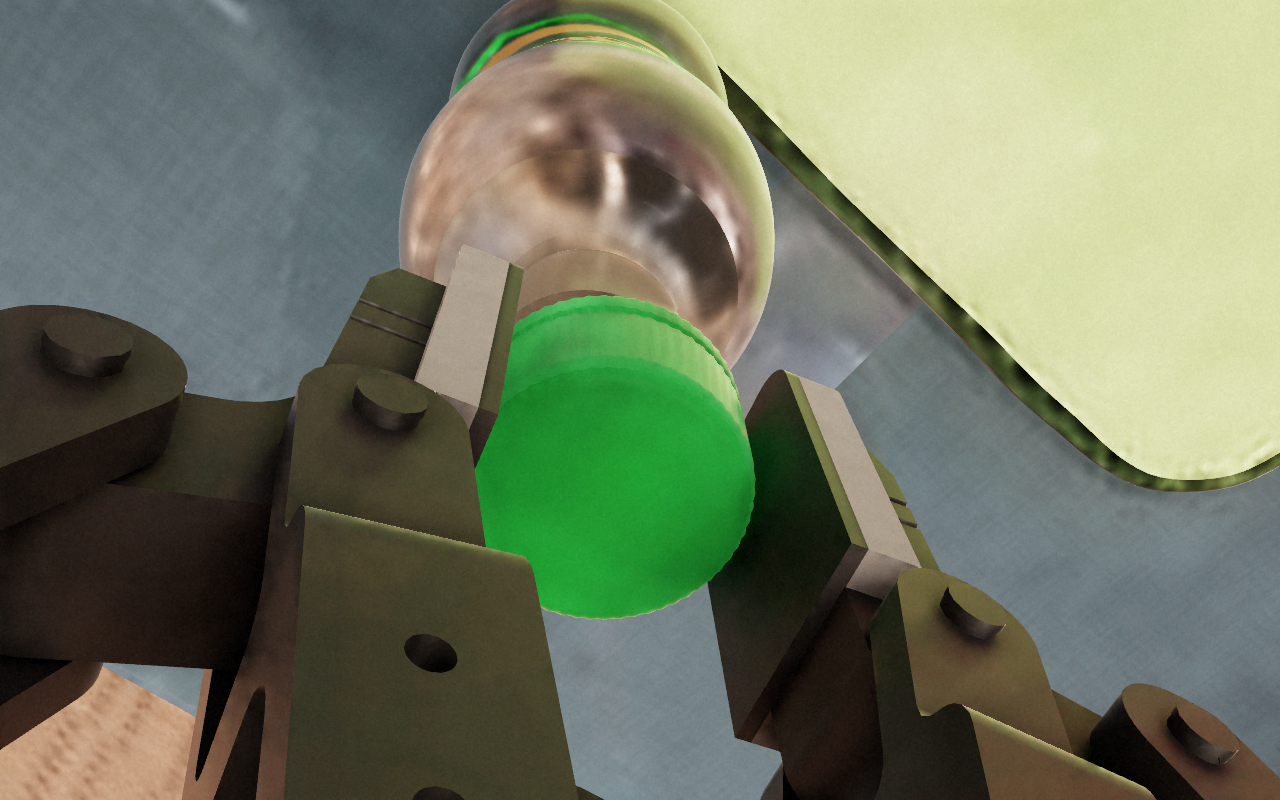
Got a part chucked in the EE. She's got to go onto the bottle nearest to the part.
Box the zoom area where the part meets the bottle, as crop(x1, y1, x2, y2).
crop(380, 100, 830, 550)
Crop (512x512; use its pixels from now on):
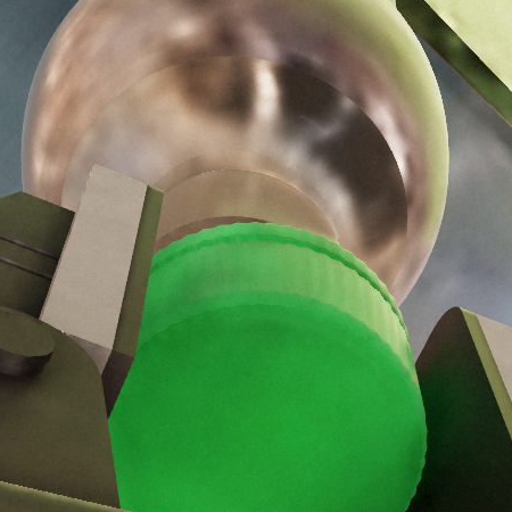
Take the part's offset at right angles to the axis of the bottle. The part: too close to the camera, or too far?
Too close
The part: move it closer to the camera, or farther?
Farther
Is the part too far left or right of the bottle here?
right
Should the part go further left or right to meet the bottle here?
left
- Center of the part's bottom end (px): (254, 366)
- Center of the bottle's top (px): (233, 326)
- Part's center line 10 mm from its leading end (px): (255, 415)
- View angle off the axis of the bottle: 26 degrees
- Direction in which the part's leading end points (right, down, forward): [-0.05, -0.43, 0.90]
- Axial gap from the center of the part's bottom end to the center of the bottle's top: 14.6 mm
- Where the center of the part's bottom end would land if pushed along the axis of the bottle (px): (253, 304)
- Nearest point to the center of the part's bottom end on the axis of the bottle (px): (232, 390)
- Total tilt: 1 degree
